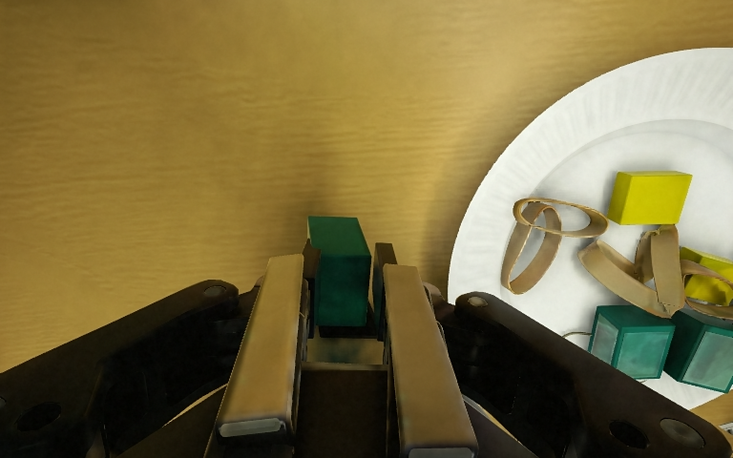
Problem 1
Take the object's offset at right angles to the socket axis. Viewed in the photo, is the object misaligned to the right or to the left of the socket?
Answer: Left

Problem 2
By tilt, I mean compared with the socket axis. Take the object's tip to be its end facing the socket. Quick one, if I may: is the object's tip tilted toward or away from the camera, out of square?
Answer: Away
